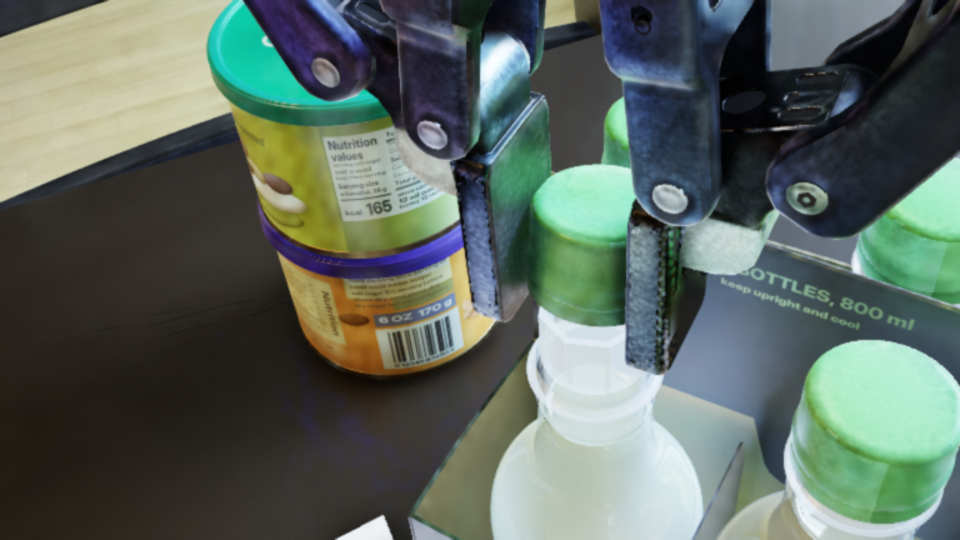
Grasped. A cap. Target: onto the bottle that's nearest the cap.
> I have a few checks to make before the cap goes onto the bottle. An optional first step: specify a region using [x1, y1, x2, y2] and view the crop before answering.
[460, 150, 740, 430]
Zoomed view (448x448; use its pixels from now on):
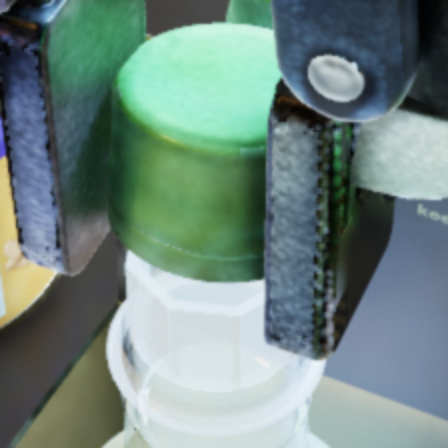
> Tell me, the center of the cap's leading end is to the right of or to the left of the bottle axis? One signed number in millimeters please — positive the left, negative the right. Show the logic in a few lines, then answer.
Leading end at (219, 208), bottle at (214, 247)
Gap along the axis ≈ 3.1 mm
Pushed straight on, it lands at (219, 227)
Its miss has a component of 5.1 px to the right
Scale that way ≈ 8.82 px/mm
Offset = 5.1 / 8.82 = 0.6 mm
Answer: -0.6
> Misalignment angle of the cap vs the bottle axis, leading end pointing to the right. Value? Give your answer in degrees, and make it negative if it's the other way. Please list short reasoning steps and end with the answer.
Leading end at (219, 208)
10 mm back along its center line: (224, 137)
If it were straight, that would be at (219, 146)
The difference has a component of 5.3 px to the right
At about 9.21 px/mm, that's 5.3 / 9.21 = 0.6 mm
Its back end leans asin(0.6 / 10) = 3° that way, so its leading end points to the left
Answer: -3
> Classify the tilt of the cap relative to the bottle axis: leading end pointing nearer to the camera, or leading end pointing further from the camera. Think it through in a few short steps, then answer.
Leading end at (219, 208)
10 mm back along its center line: (224, 137)
If it were straight, that would be at (219, 146)
The difference has a component of 8.9 px further from the camera
At about 6.42 px/mm, that's 8.9 / 6.42 = 1.4 mm
Its back end leans asin(1.4 / 10) = 8° that way, so its leading end points nearer to the camera
Answer: nearer
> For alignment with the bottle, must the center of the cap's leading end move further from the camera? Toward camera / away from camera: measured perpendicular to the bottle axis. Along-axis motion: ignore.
no
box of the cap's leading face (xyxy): [106, 141, 334, 284]
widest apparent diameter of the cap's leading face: 228 px
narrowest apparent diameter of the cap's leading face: 142 px
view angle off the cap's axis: 51°
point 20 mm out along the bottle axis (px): (213, 120)
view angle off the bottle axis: 42°
